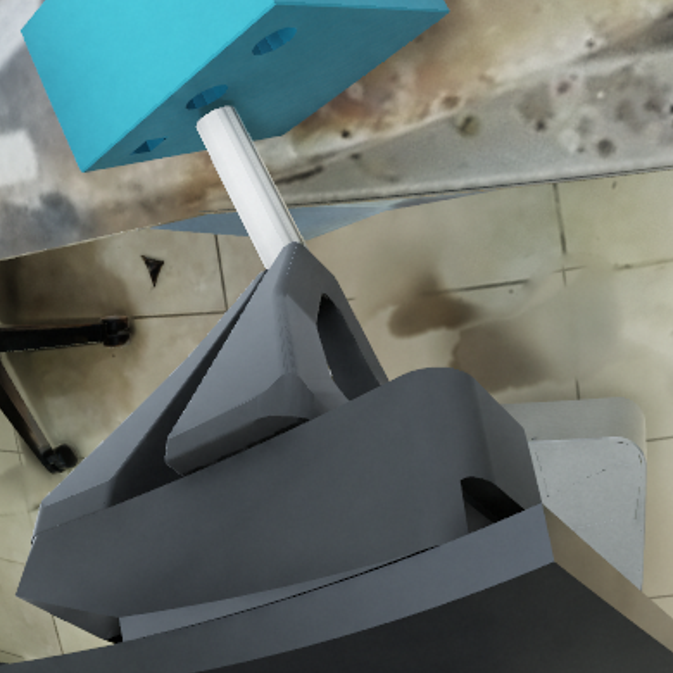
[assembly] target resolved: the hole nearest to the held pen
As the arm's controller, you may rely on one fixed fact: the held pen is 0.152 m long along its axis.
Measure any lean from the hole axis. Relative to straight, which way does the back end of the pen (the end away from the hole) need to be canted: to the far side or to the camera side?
Far side
